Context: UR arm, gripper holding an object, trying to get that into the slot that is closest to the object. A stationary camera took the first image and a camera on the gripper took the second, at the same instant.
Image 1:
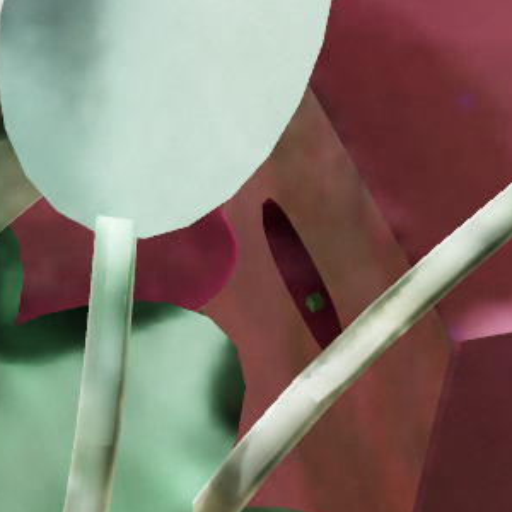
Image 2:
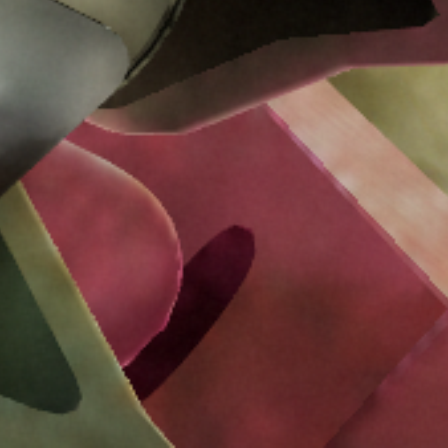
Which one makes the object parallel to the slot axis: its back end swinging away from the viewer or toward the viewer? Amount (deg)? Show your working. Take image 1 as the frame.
Leading end at (231, 223)
20 mm back along its center line: (50, 269)
If it were straight, that would be at (52, 253)
The difference has a component of 6.4 px away from the viewer
At about 2.96 px/mm, that's 6.4 / 2.96 = 2.2 mm
Its back end leans asin(2.2 / 20) = 6° that way, so its leading end points toward the viewer
Answer: Toward, 6°
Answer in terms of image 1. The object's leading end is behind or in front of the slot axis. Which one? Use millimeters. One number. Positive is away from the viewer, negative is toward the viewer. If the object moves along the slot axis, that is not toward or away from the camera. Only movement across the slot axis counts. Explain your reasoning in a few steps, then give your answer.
Image 1: leading end at (231, 223), slot at (302, 279)
Image 2: leading end at (156, 333), slot at (178, 318)
Let g be the gap along the axis, d the offset away from image 1's camera, and s the offset downward in image 1
s ≈ -7.1 mm
In image 1 it looks 6.3 mm out along the axis: 0.93 g + 0.36 d = 6.3
In image 2 it looks 2.2 mm across the axis (down is positive): -0.93 d + 0.38 s = 2.2
Solving: g = 8.8 mm, d = -5.3 mm
Answer: -5.3
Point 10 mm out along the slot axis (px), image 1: (215, 294)
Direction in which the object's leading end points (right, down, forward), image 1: [0.94, -0.25, 0.22]
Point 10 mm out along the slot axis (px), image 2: (102, 281)
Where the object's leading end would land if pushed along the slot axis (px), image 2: (226, 367)
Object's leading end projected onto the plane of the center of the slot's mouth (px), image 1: (308, 210)
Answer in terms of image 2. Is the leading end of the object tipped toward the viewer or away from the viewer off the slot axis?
Toward
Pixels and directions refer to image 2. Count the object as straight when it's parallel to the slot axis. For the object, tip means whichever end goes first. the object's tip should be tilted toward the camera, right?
no
